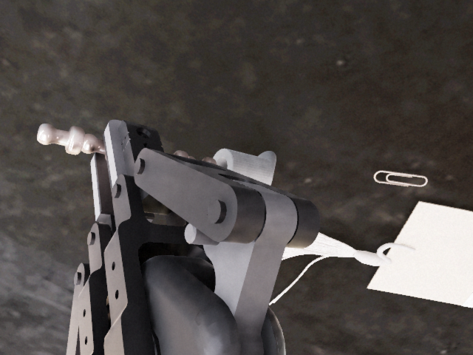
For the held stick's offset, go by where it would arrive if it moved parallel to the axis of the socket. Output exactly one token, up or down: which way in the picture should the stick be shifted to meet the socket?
up
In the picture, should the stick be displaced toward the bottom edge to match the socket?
No
